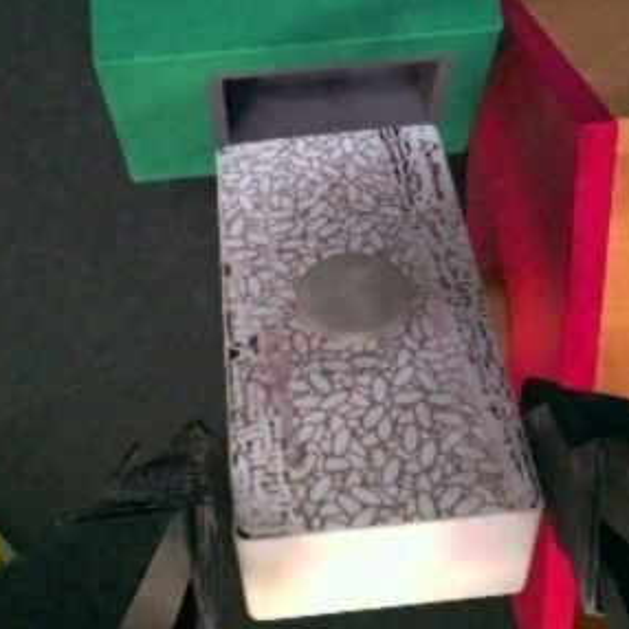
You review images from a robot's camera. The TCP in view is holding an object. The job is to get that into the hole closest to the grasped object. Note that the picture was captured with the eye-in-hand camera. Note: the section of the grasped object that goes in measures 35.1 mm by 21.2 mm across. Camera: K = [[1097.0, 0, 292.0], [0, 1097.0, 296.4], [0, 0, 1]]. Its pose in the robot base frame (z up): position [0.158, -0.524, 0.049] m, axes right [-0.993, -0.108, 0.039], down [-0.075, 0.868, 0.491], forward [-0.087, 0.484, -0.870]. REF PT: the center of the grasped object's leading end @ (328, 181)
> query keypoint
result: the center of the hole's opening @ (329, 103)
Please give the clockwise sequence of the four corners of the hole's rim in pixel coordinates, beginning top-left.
(221, 79), (439, 60), (425, 125), (229, 143)

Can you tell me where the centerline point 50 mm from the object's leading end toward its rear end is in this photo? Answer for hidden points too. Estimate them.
(368, 436)

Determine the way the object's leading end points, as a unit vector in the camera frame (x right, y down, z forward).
[-0.09, -0.75, 0.65]

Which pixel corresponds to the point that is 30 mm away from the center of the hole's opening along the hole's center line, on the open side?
(349, 265)

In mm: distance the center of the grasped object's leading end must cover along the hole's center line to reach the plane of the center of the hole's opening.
16 mm

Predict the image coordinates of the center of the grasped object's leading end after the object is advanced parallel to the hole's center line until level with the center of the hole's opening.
(317, 94)

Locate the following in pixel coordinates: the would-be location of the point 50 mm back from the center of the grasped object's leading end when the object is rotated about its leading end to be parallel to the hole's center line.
(364, 485)

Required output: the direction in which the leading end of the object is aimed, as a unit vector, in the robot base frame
[0.09, -0.33, -0.94]

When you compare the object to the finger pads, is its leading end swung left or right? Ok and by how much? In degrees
left, 0.3 degrees

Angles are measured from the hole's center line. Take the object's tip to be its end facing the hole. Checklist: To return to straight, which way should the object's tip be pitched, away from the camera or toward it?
The tip should be pitched 21.1° toward the camera.

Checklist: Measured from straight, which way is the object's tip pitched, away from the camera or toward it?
The tip is pitched 21.1° away from the camera.

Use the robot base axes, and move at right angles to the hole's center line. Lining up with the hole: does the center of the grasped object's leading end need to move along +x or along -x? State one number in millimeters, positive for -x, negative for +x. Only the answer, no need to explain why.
+2

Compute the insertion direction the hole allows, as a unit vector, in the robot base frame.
[0.14, -0.64, -0.76]

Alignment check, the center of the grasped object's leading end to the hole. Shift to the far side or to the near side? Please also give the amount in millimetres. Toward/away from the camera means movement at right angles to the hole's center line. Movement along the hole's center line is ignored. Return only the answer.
far side, 4 mm

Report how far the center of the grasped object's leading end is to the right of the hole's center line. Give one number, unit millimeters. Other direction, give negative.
-2

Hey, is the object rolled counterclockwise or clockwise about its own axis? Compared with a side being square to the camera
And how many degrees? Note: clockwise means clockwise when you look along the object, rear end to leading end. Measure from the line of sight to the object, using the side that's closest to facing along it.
clockwise, 4.9 degrees

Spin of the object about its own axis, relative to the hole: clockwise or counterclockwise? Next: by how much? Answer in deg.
counterclockwise, 0.8 degrees

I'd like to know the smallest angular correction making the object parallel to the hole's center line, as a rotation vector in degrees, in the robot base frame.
[-21, -4, -1]

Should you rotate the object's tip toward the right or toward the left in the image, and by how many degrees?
Toward the right, 1.7°

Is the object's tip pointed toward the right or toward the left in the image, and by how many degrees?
Toward the left, 1.7°

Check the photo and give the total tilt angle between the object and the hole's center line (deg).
21.2 degrees
